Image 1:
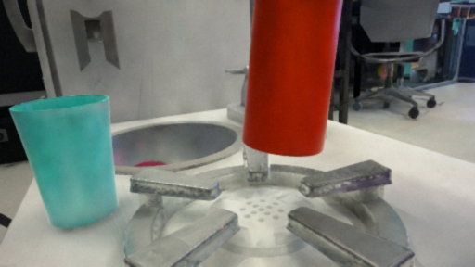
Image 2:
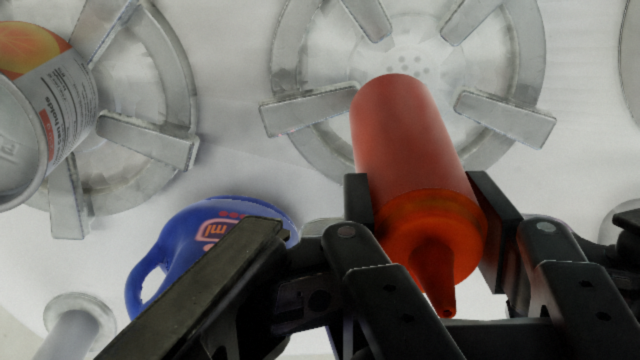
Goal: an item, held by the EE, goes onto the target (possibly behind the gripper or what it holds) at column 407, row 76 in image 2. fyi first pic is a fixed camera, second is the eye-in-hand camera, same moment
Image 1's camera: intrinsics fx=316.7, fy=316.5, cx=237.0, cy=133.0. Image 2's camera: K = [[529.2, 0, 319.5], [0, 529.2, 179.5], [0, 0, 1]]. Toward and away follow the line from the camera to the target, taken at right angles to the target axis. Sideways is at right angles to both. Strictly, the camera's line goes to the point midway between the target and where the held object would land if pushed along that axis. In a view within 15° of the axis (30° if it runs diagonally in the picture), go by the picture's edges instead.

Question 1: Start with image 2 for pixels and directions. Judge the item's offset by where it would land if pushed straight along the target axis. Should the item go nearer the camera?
Yes

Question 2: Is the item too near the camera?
No

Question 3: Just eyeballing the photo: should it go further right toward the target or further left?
It should go further right.

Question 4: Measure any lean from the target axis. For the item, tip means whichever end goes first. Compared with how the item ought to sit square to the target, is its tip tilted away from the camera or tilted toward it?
Toward it
